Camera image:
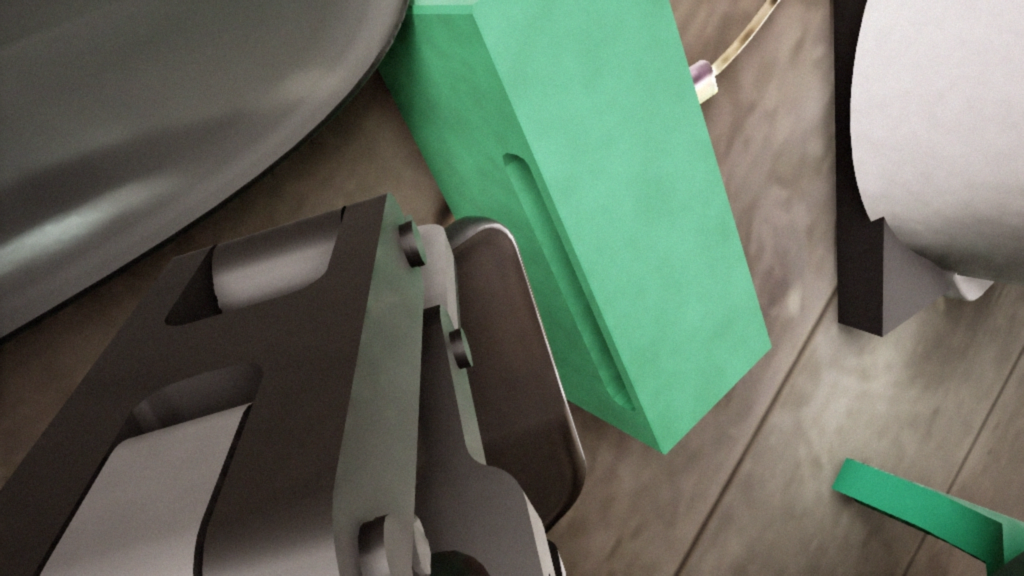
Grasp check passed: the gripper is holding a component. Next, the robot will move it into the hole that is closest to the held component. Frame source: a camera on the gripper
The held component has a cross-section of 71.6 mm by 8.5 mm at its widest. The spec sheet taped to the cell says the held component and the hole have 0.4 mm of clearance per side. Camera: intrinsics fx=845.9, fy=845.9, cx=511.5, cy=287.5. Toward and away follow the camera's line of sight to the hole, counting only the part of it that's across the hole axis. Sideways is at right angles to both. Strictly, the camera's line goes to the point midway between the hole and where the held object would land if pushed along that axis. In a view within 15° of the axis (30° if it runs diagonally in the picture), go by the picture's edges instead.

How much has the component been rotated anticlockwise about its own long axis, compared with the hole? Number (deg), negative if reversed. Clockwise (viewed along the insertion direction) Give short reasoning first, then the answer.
Across its leading end, its midline runs from (500, 218) to (580, 466)
Matched to the hole, that would run from (500, 218) to (580, 466)
So it's rolled about 0°
Final answer: 0
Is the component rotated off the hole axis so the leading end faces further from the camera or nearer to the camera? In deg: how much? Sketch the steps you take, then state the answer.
If it were straight, the component would be seen about 71° from end-on
It's seen about 58° from end-on
Its back end leans 71 - 58 = 13° nearer to the camera, so its leading end points further from the camera
Final answer: further, 13°
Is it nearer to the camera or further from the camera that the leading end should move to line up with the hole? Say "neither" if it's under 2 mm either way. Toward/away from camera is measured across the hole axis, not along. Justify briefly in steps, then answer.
Leading end at (543, 352), hole at (573, 293)
Gap along the axis ≈ 15.5 mm
Pushed straight in, it lands at (595, 307)
Its miss has a component of 7.6 px nearer to the camera
Scale that way ≈ 1.84 px/mm
Offset = 7.6 / 1.84 = 4.1 mm
Final answer: further
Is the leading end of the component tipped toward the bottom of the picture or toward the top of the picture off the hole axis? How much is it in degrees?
0°
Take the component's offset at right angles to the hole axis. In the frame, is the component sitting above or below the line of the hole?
Below
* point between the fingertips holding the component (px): (455, 422)
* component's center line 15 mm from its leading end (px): (494, 395)
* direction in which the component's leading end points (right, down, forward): [0.66, -0.52, 0.54]
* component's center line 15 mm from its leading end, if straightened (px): (490, 399)
